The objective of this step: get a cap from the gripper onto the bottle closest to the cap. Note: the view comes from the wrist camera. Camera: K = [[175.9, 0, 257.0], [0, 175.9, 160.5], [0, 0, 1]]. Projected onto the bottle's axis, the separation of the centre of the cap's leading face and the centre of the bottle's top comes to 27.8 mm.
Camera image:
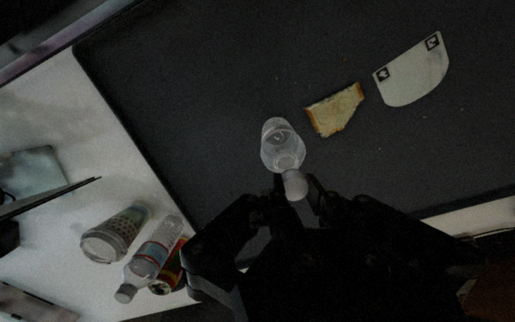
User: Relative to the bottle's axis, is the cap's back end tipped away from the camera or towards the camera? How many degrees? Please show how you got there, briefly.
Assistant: If it were straight, the cap would be seen about 29° from end-on
It's seen about 29° from end-on
Its back end leans 29 - 29 = 0°
Final answer: 0°
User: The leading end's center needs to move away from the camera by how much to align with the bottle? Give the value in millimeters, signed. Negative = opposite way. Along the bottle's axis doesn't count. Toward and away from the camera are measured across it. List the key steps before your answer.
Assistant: Leading end at (291, 180), bottle at (286, 165)
Gap along the axis ≈ 27.8 mm
Pushed straight on, it lands at (288, 169)
Its miss has a component of 3.8 px away from the camera
Scale that way ≈ 0.82 px/mm
Offset = 3.8 / 0.82 = 4.6 mm
Final answer: -4.6
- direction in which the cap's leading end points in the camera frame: [0.01, -0.35, 0.94]
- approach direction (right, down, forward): [0.04, -0.36, 0.93]
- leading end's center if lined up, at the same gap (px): (290, 176)
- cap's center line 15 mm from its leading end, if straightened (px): (294, 188)
